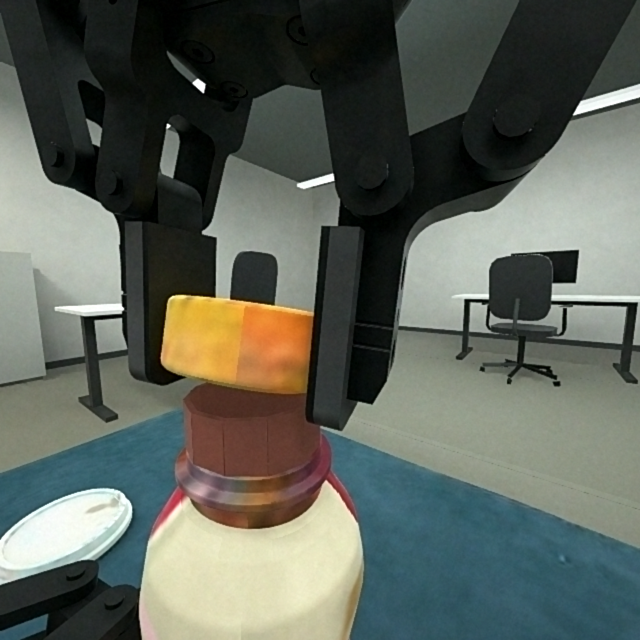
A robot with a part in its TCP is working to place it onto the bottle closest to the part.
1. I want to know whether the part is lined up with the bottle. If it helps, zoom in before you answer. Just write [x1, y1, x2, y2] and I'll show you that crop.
[120, 250, 370, 500]
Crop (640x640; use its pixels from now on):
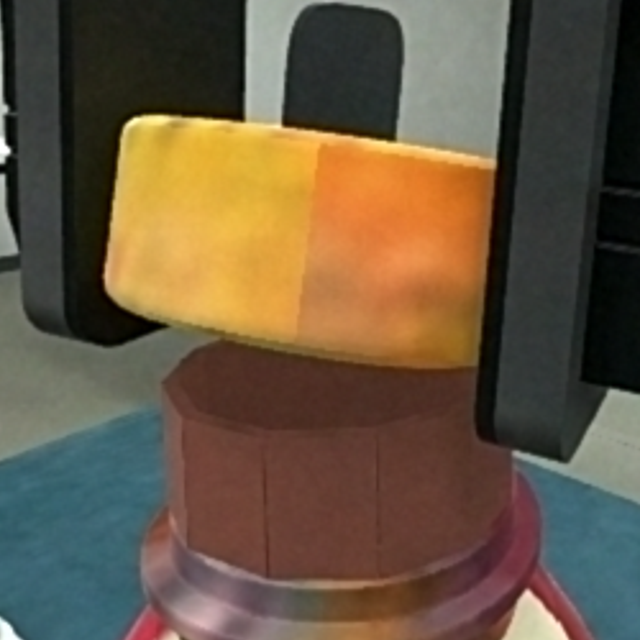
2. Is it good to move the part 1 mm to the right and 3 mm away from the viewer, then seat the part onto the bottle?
Not yet. Swing the part's upper end 9.2° to the left and 5.2° toward the viewer, pivoting on its leading end. Then make that move, and push it straight on.
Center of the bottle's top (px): [345, 359]
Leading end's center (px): [336, 317]
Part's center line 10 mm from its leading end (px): [349, 212]
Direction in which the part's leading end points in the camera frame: [-0.13, 0.99, 0.00]
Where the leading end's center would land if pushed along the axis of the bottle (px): [338, 370]
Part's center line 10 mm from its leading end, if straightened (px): [332, 212]
